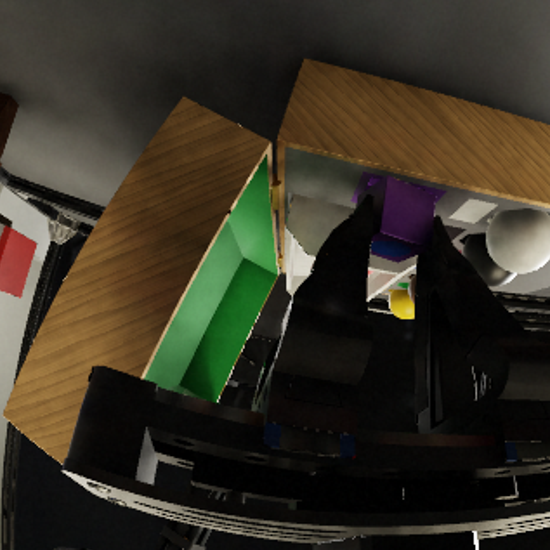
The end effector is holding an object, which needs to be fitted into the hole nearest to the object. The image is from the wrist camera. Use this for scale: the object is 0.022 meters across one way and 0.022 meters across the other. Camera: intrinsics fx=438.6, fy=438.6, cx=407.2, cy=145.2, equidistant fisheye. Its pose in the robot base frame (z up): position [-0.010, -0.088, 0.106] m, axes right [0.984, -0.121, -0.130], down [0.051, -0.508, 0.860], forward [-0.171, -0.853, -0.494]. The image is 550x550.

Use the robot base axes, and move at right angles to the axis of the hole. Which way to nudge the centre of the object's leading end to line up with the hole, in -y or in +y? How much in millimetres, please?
6.4 mm -y
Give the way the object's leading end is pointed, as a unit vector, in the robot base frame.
[-0.05, -0.08, -1.00]
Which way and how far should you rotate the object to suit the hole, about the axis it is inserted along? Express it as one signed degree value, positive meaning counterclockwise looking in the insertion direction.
+18°
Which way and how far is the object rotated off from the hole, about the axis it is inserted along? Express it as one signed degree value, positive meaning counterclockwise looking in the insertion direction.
-18°
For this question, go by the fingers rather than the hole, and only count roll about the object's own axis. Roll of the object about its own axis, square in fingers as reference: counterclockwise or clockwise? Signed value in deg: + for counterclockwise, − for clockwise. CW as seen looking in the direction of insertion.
-11
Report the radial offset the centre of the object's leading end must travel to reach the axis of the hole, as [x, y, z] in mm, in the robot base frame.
[-1.4, -6.4, 0.0]
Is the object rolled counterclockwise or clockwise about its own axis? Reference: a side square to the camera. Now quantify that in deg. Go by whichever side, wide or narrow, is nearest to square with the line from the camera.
30 degrees clockwise
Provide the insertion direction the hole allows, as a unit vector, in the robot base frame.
[0.00, 0.00, -1.00]
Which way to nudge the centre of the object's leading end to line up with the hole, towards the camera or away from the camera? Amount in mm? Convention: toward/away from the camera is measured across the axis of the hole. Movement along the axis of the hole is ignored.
6.6 mm away
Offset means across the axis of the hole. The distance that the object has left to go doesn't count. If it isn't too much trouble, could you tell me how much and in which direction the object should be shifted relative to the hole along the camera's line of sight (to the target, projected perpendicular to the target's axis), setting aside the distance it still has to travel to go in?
6.6 mm away from the camera
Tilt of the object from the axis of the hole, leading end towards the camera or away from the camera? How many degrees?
5 degrees away
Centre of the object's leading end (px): [396, 195]
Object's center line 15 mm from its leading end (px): [392, 231]
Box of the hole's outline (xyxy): [359, 177, 436, 213]
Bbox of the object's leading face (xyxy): [357, 173, 436, 213]
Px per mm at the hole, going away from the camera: 1.0
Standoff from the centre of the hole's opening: 2.0 mm
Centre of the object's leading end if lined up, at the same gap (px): [395, 201]
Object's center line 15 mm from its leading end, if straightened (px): [390, 232]
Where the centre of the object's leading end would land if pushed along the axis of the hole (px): [397, 190]
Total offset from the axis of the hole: 6.6 mm
